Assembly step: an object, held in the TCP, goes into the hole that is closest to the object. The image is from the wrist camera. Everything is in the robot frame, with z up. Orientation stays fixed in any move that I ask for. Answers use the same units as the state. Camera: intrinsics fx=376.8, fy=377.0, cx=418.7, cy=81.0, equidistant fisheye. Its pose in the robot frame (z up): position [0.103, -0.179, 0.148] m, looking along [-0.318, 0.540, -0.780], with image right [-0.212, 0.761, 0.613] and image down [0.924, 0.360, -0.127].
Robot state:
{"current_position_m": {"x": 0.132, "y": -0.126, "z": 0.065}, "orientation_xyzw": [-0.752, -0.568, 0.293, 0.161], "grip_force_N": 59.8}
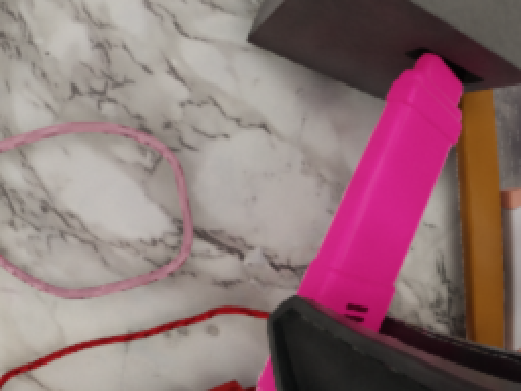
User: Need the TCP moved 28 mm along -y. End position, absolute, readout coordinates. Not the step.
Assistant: {"x": 0.132, "y": -0.154, "z": 0.065}
